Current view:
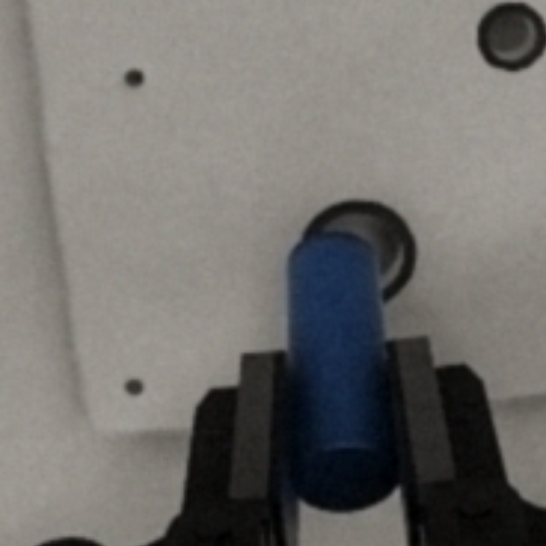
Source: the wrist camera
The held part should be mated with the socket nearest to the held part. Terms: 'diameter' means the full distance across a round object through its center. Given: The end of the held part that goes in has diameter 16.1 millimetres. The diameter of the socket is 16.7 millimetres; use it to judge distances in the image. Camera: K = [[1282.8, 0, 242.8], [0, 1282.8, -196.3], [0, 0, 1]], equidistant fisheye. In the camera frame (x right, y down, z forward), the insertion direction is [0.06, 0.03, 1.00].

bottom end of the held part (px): (331, 264)
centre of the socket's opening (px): (357, 255)
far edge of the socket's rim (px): (359, 297)
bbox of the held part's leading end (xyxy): [286, 229, 377, 297]
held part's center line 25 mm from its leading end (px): (338, 362)
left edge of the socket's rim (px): (311, 258)
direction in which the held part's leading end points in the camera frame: [0.01, -0.33, 0.94]
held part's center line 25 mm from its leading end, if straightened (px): (332, 315)
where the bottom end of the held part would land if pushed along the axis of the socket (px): (331, 242)
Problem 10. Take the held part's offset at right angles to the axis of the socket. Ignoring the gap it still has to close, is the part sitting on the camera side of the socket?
Yes
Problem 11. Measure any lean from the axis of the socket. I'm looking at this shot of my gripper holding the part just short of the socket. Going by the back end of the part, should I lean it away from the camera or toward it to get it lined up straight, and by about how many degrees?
Toward the camera, 21°
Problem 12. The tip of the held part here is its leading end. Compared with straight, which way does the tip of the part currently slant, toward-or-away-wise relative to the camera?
Toward the camera
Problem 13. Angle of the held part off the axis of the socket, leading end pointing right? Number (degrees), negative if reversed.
-1
